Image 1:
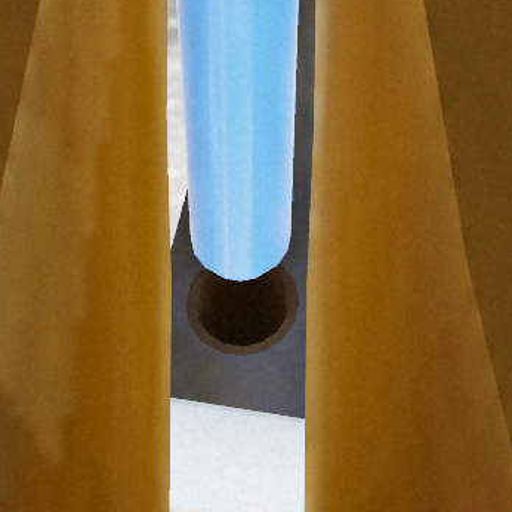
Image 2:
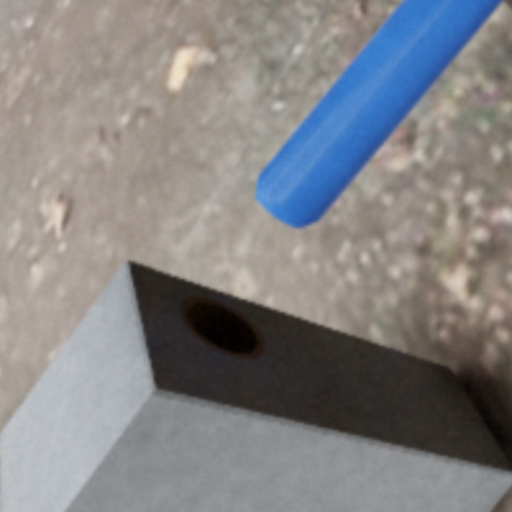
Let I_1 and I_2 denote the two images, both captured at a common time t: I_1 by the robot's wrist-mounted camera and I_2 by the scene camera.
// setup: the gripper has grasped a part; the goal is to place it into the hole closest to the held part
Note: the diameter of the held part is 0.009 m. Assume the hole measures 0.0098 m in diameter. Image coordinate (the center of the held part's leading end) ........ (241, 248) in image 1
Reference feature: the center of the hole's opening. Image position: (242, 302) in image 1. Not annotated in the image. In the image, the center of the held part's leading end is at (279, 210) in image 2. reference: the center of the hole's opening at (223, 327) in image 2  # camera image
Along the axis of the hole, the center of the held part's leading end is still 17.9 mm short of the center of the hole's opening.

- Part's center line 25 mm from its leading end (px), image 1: (238, 68)
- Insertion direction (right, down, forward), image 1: [-0.04, 0.68, 0.73]
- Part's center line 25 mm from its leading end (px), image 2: (410, 52)
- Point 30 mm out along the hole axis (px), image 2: (360, 141)
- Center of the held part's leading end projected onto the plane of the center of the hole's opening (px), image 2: (196, 323)
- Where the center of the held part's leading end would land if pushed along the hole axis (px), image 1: (243, 337)
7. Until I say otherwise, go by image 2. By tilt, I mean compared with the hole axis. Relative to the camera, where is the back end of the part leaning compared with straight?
Away from the camera
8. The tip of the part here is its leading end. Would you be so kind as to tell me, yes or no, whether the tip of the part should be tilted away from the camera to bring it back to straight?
Yes
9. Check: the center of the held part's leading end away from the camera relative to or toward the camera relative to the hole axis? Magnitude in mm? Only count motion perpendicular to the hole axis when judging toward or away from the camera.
Toward, 2.7 mm
